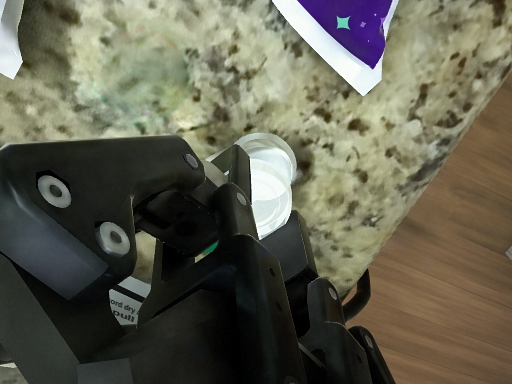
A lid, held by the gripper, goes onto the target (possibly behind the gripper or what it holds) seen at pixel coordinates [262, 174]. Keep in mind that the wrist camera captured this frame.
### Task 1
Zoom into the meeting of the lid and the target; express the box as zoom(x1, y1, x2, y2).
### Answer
zoom(190, 120, 330, 260)
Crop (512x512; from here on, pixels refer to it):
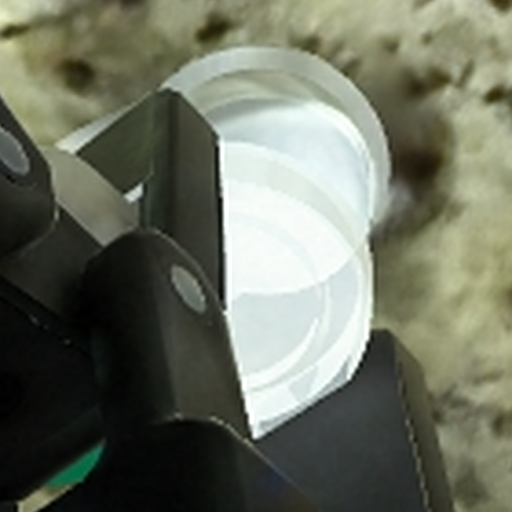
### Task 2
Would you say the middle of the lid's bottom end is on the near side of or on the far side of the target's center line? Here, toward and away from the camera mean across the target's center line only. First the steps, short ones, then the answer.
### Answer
Leading end at (218, 278), target at (263, 198)
Gap along the axis ≈ 22.3 mm
Pushed straight on, it lands at (212, 187)
Its miss has a component of 16.6 px to the near side
Scale that way ≈ 7.71 px/mm
Offset = 16.6 / 7.71 = 2.2 mm
Answer: near side
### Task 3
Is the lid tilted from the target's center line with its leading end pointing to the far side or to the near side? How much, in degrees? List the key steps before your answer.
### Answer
If it were straight, the lid would be seen about 29° from end-on
It's seen about 31° from end-on
Its back end leans 31 - 29 = 2° to the far side, so its leading end points to the near side
Answer: near side, 2°
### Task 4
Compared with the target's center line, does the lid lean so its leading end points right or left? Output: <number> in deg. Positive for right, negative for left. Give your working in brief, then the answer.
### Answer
Leading end at (218, 278)
10 mm back along its center line: (215, 330)
If it were straight, that would be at (222, 326)
The difference has a component of 7.3 px left
At about 10.1 px/mm, that's 7.3 / 10.1 = 0.7 mm
Its back end leans asin(0.7 / 10) = 4° that way, so its leading end points right
Answer: 4
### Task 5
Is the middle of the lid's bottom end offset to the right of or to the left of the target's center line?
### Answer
left
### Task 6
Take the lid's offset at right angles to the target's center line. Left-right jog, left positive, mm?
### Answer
-5.8 mm
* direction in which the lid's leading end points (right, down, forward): [0.02, -0.51, 0.86]
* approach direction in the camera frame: [-0.05, -0.47, 0.88]
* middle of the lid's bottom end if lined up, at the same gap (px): (276, 290)
